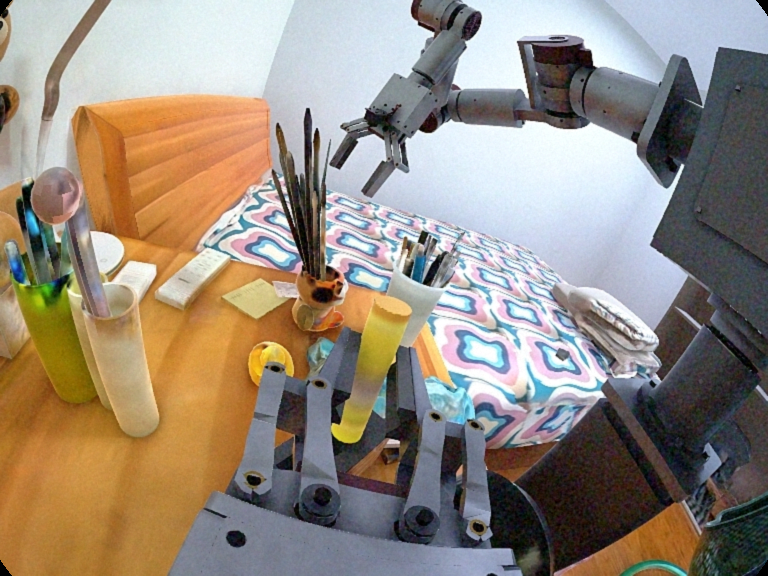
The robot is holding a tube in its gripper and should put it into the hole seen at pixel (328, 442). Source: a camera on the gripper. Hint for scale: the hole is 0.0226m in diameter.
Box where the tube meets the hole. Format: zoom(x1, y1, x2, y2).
zoom(260, 360, 420, 520)
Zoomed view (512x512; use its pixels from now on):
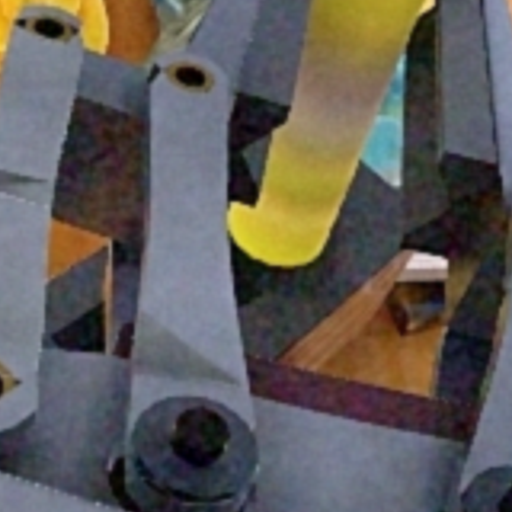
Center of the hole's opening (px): (219, 264)
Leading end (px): (276, 229)
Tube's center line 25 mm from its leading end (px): (305, 152)
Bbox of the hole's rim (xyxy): [168, 222, 268, 308]
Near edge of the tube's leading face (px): (262, 263)
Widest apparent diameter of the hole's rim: 103 px
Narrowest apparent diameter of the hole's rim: 82 px
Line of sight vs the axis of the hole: 34°
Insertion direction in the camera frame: [-0.32, 0.83, 0.46]
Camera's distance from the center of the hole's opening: 23.8 cm
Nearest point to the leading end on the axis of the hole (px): (227, 243)
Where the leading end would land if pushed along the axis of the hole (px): (266, 250)
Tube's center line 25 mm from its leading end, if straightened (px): (306, 164)

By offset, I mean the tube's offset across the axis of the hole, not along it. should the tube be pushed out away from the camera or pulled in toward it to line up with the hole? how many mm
pulled in toward the camera, 8.9 mm

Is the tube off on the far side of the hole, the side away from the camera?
Yes

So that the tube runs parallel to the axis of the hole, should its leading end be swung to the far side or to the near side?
Far side

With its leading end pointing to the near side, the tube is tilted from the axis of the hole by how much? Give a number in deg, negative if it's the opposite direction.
+7
